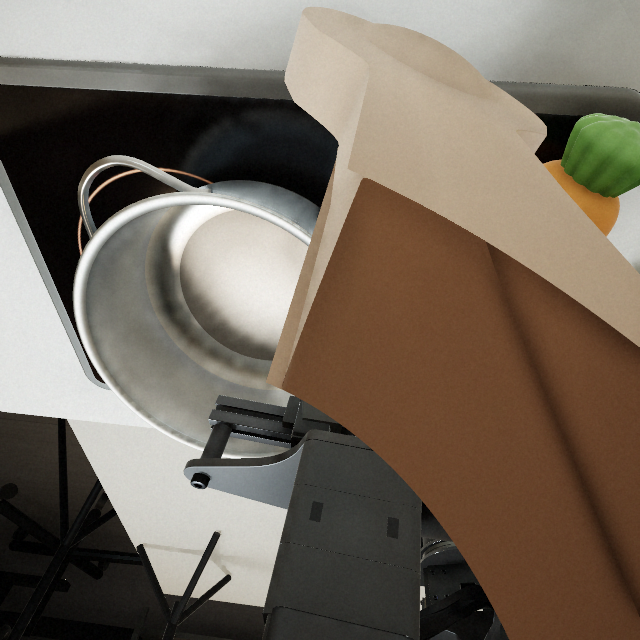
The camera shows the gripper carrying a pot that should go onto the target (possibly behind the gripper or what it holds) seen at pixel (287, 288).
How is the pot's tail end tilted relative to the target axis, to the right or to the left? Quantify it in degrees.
left, 6 degrees
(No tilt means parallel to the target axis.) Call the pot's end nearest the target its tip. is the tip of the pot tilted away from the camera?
yes
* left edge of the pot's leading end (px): (166, 253)
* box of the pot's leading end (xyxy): [165, 190, 359, 371]
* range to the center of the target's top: 22.3 cm
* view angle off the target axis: 35 degrees
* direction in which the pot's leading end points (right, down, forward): [0.17, -0.50, 0.85]
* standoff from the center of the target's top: 13 mm
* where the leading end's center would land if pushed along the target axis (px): (265, 277)
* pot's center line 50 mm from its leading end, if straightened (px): (232, 361)
